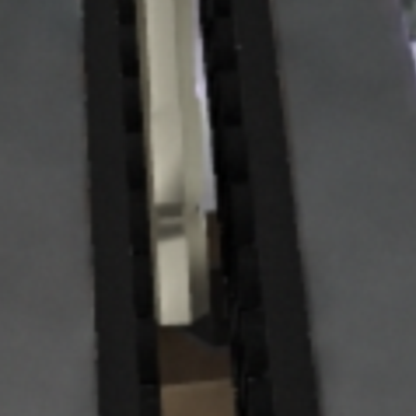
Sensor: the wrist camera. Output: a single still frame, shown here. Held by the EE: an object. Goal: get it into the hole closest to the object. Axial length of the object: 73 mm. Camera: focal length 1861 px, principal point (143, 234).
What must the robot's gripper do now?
Swing the object's back end 5° left and 14° to the near side, pivoting on its leading end. Shift the object 4.9 mm right. Then push it straight in.
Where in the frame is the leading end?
(174, 305)
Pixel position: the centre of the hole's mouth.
(231, 304)
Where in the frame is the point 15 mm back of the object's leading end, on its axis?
(166, 152)
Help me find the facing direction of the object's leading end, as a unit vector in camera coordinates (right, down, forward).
[0.05, 0.86, 0.51]
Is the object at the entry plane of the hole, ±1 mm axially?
Yes
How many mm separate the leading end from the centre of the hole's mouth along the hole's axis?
0.8 mm
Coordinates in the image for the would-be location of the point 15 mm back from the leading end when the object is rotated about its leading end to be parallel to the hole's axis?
(154, 179)
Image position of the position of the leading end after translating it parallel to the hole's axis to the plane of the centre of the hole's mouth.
(175, 311)
